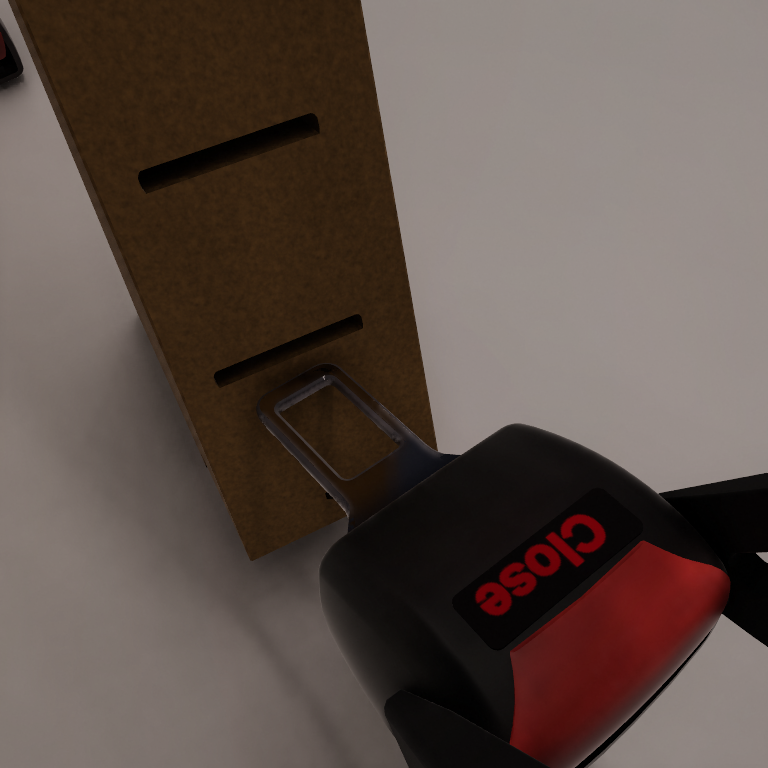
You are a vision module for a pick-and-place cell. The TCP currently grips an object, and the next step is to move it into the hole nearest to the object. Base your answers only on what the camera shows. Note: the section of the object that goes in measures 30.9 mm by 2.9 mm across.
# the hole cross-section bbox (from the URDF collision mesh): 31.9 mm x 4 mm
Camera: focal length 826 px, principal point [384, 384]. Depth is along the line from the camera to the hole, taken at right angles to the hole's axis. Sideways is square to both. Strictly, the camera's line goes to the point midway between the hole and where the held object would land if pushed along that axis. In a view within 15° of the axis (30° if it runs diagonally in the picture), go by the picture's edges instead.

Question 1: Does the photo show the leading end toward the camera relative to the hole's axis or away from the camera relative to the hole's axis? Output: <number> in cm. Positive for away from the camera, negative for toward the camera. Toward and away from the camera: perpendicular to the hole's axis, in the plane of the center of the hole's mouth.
0.57

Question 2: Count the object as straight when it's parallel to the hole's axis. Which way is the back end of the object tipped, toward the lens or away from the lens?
Away from the lens

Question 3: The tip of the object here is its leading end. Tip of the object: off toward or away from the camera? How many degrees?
Toward, 12.1°

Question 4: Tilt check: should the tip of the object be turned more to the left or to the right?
right

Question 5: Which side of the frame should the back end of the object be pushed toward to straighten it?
Left

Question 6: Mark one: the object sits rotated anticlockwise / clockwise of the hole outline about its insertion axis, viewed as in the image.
clockwise

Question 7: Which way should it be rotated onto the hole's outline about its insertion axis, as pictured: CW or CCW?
CCW
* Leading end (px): [290, 383]
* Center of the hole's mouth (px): [290, 349]
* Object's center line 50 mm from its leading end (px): [456, 544]
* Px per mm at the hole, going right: 5.0
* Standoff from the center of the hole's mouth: 0.15 cm
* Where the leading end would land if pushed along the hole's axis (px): [287, 379]
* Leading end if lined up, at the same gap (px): [292, 353]
